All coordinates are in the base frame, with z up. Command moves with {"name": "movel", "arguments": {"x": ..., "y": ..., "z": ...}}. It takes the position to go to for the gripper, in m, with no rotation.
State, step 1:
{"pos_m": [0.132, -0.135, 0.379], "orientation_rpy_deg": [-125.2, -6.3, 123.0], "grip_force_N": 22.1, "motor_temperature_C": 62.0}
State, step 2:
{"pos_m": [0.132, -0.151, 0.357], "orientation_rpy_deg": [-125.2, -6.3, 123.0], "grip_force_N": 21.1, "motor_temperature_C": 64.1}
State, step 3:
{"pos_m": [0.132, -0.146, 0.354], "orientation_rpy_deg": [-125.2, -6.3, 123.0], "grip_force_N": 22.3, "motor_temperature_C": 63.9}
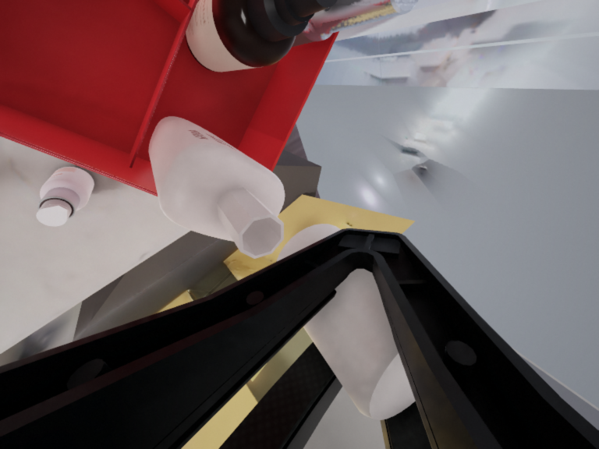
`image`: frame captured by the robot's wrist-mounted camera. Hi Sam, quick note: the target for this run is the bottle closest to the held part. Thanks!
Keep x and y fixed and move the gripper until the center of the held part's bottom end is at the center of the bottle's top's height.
{"name": "movel", "arguments": {"x": 0.132, "y": -0.146, "z": 0.323}}

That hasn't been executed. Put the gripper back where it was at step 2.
{"name": "movel", "arguments": {"x": 0.132, "y": -0.151, "z": 0.357}}

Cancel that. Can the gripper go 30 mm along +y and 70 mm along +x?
{"name": "movel", "arguments": {"x": 0.202, "y": -0.116, "z": 0.354}}
